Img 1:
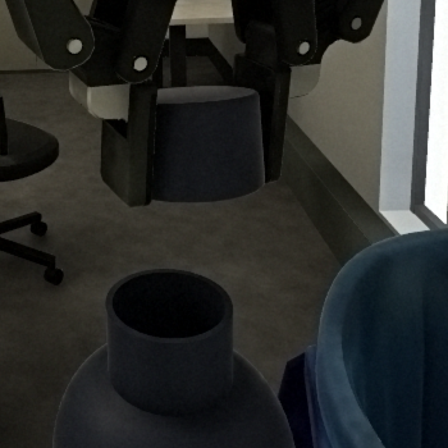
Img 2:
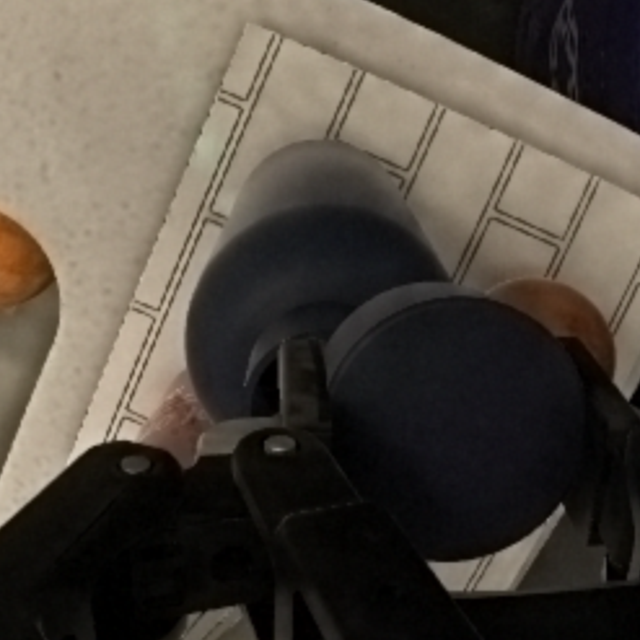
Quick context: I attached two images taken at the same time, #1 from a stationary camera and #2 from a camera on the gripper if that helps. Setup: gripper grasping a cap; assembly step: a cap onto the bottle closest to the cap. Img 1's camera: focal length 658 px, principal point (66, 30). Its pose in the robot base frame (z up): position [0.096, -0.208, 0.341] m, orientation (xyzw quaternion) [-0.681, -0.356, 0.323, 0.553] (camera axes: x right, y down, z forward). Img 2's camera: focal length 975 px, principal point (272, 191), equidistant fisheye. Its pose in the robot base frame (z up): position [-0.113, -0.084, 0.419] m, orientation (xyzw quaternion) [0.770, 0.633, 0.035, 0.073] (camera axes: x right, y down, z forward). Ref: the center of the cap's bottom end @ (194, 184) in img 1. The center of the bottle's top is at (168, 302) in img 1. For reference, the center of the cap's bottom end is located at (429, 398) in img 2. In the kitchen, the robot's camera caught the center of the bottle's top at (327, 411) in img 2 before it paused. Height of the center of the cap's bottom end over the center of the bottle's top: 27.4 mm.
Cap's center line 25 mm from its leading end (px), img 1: (188, 104)
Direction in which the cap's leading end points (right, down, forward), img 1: [0.07, 1.00, 0.02]
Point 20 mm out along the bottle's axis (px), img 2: (329, 450)
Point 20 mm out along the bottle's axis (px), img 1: (166, 238)
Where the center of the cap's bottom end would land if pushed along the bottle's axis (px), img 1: (195, 265)
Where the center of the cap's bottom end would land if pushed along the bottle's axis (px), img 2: (414, 350)
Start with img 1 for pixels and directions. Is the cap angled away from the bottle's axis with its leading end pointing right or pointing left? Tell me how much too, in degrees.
Right, 3 degrees
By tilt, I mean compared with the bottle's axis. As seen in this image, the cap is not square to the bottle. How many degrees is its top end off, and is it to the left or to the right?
3 degrees, to the left
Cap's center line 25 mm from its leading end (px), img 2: (453, 430)
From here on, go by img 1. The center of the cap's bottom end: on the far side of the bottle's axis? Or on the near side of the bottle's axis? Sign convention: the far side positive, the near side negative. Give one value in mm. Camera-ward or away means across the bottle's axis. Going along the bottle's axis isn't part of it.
20.7
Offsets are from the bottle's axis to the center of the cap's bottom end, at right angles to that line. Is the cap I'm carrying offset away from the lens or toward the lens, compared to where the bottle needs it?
It's offset away from the lens.
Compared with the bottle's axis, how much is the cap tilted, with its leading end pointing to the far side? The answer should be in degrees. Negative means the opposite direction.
-9
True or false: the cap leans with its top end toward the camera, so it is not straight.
False
